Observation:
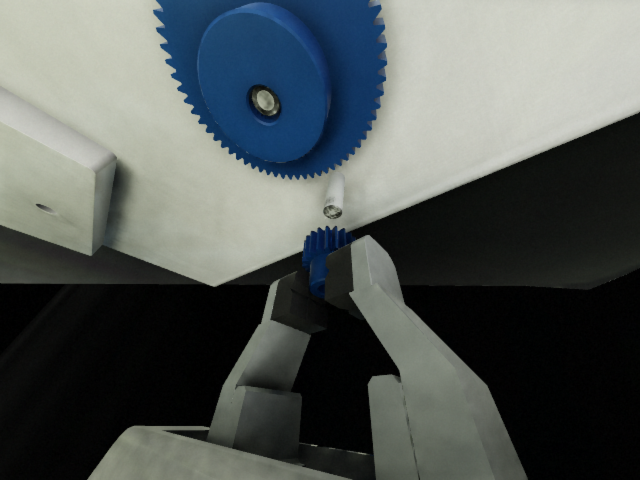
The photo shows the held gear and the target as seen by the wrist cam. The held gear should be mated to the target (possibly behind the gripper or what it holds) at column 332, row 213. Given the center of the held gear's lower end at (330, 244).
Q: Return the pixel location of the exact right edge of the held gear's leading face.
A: (356, 245)
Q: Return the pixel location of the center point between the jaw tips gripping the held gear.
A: (327, 265)
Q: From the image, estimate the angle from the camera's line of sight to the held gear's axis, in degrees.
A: 50°
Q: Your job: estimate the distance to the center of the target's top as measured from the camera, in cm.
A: 7.9 cm
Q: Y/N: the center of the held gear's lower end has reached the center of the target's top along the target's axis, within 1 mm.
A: No
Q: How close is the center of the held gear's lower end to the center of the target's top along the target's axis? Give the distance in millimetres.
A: 9 mm
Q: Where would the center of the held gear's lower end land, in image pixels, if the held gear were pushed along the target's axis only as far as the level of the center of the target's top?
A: (332, 227)
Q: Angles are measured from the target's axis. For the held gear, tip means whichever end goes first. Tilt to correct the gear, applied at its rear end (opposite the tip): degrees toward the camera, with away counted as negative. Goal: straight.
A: -6°
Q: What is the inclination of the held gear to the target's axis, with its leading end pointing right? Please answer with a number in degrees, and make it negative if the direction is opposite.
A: -5
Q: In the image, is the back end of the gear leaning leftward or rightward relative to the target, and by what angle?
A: Rightward, 5°
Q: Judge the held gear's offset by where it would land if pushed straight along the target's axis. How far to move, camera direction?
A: 9 mm toward the camera.
